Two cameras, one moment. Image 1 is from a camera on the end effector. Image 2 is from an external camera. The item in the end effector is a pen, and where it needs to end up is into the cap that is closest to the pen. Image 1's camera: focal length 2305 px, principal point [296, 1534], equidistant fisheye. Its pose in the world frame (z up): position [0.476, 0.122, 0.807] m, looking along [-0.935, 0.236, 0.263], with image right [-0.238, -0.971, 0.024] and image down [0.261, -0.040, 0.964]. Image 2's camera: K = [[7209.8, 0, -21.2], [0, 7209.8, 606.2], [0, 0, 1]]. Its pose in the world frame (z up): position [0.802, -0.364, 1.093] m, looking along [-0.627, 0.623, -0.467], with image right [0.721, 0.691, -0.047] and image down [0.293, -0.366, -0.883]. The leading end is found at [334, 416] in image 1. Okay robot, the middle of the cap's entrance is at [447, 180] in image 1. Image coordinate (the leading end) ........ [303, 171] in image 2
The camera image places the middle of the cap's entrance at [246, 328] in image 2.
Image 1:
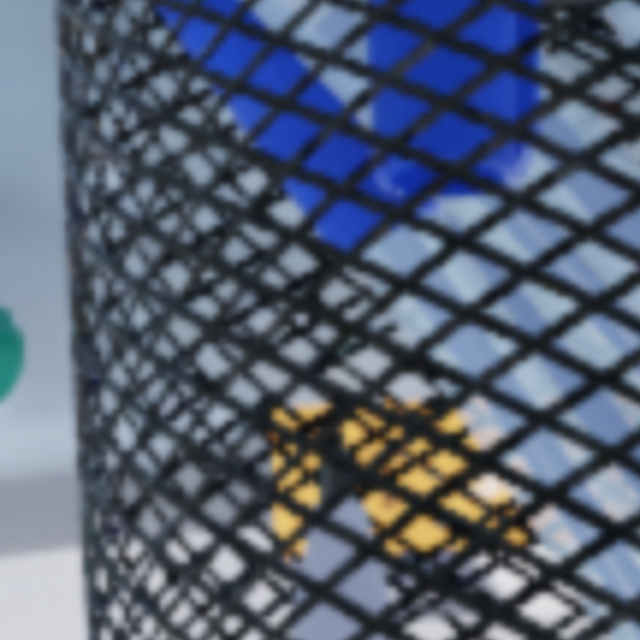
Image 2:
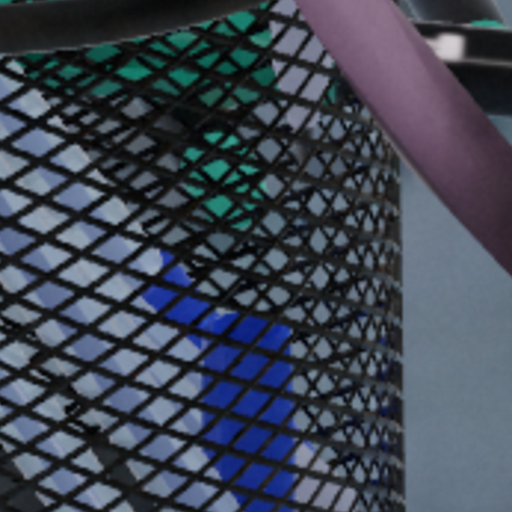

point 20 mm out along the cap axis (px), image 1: [456, 471]
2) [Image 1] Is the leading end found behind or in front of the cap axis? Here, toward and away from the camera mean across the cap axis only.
in front
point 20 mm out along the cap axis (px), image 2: [240, 157]
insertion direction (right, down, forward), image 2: [0.05, 0.88, 0.47]
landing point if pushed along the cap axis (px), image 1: [327, 178]
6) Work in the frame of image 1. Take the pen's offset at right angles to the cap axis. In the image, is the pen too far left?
Yes
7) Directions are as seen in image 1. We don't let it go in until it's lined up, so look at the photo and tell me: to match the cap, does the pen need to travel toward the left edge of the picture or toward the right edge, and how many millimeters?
Toward the right edge, 7.6 mm
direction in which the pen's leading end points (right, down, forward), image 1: [-0.04, -0.98, -0.21]
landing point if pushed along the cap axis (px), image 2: [307, 310]
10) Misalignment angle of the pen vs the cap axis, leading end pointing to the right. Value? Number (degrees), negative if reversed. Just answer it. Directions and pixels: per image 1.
-1
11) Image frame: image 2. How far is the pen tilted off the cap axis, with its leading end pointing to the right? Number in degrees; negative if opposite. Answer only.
-1
